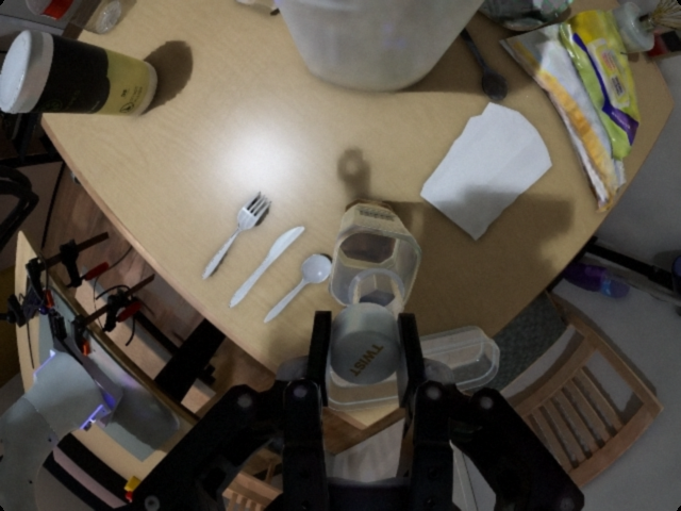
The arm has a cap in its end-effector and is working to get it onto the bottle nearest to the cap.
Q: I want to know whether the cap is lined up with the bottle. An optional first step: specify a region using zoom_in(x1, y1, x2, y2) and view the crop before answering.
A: zoom_in(310, 270, 450, 410)
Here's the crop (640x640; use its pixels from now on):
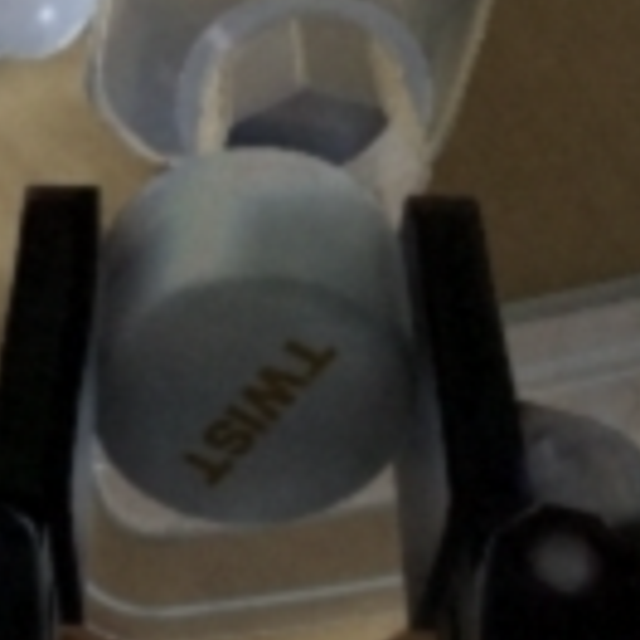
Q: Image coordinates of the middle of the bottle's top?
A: [313, 185]
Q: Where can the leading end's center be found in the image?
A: [249, 283]
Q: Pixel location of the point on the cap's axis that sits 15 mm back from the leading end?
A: [250, 369]
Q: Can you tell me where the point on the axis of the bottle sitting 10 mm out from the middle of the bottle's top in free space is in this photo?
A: [318, 231]
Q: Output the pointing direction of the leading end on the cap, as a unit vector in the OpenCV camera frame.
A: [0.06, -0.30, 0.95]
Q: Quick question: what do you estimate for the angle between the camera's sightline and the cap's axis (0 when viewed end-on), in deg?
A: 33
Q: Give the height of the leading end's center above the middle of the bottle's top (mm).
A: 15.0
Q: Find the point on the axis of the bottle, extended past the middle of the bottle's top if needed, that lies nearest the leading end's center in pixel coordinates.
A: [321, 257]
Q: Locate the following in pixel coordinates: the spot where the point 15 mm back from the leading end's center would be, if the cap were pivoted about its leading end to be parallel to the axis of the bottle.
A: [250, 370]
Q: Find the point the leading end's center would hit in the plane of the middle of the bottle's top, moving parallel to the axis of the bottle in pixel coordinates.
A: [247, 210]
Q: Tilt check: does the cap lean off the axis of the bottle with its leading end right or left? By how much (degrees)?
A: 0°
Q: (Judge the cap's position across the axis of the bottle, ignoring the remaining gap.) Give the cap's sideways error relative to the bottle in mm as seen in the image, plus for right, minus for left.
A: -7.5 mm
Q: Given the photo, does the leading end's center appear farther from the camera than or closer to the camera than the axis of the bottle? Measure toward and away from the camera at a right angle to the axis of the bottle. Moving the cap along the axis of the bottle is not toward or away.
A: Farther
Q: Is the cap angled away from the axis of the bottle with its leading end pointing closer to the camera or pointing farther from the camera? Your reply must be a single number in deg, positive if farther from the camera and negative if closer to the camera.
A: 1
